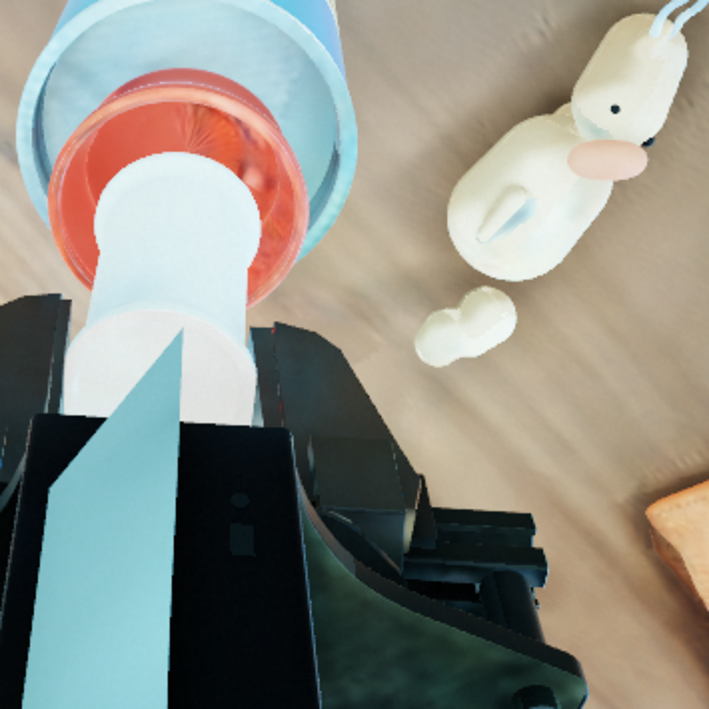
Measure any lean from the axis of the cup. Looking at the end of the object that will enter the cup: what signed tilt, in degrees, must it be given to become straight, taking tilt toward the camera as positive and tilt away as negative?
-3.9°
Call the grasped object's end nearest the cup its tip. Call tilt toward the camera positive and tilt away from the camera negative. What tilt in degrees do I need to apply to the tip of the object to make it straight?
-3.9°
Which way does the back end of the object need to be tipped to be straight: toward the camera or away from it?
The back end needs to be tipped toward the camera.
